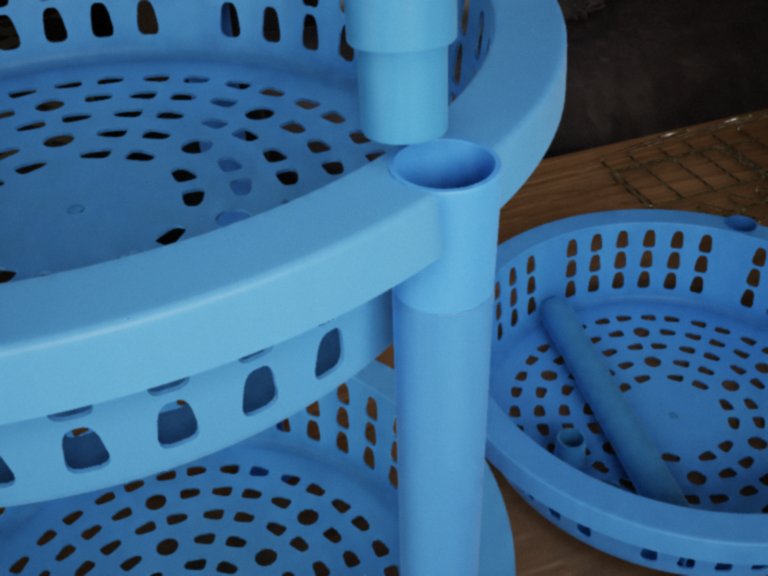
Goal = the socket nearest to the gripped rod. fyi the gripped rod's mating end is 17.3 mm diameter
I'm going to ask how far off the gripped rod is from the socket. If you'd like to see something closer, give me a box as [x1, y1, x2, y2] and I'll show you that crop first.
[250, 0, 510, 260]
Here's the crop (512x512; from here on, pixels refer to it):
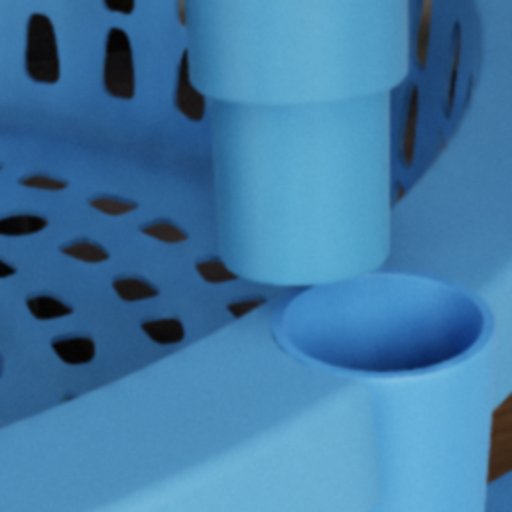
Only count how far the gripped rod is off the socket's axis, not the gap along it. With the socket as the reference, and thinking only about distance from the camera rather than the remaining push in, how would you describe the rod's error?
Further from the camera than the target
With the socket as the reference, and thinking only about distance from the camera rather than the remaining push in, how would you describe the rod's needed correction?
Closer to the camera
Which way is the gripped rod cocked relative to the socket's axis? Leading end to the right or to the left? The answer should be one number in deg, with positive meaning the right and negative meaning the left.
1
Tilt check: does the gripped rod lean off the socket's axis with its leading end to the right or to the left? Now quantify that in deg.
right, 1°
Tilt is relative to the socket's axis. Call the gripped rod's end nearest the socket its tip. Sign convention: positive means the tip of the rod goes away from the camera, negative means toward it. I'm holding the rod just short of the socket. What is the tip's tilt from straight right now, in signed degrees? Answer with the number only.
-8
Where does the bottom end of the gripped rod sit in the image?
(305, 258)
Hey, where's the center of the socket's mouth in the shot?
(382, 320)
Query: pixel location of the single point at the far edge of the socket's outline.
(380, 274)
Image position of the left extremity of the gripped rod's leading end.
(220, 260)
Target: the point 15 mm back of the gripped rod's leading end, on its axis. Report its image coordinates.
(299, 110)
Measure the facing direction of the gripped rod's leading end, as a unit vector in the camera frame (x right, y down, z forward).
[0.04, 0.88, 0.48]
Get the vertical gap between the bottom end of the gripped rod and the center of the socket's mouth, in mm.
3 mm
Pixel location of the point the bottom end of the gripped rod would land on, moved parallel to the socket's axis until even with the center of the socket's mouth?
(305, 287)
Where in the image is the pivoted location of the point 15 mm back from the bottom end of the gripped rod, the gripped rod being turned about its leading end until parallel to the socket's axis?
(302, 118)
